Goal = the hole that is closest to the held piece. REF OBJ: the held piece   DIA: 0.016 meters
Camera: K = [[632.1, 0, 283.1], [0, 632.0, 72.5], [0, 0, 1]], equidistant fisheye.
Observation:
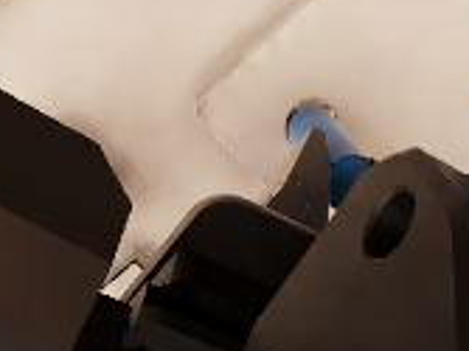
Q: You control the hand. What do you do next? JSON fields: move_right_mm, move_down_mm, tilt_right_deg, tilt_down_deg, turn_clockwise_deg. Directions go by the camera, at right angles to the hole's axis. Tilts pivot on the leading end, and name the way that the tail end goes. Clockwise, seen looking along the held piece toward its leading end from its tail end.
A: {"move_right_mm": 0.2, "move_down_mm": -0.6, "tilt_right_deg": 3, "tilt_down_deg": -3, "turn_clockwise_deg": 0}

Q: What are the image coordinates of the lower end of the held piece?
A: [311, 129]

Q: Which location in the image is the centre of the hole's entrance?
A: [311, 126]

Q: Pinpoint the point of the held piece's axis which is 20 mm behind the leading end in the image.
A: [325, 148]

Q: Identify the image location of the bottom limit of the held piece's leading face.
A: [311, 151]

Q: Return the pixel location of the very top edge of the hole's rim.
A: [311, 100]

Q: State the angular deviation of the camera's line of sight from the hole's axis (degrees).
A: 20°

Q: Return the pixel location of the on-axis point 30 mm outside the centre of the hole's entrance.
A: [337, 150]

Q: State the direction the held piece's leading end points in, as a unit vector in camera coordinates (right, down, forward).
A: [-0.16, -0.21, 0.96]

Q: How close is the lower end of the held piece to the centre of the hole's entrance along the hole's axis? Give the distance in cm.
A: Can't tell exactly from this far: roughly 0.00 to 1.10 cm. A closer look would settle it.

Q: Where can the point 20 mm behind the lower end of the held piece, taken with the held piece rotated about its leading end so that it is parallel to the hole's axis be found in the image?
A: [328, 144]

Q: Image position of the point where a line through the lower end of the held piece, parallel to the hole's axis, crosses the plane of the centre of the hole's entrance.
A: [310, 128]
